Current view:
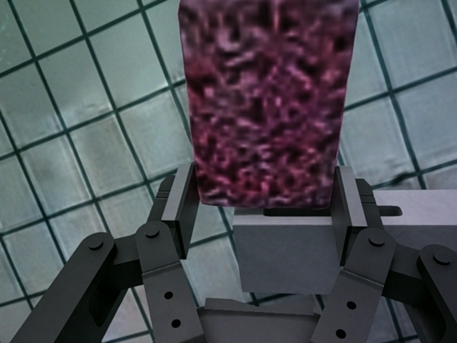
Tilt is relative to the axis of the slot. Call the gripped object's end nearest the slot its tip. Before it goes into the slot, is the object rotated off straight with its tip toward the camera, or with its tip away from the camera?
It's rotated with its tip toward the camera.
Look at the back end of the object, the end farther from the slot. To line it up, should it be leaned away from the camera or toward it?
Toward it
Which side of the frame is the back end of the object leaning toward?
Right
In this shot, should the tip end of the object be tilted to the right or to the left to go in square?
It should be tilted to the right.
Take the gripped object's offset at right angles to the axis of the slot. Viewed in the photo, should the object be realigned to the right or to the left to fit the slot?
Right
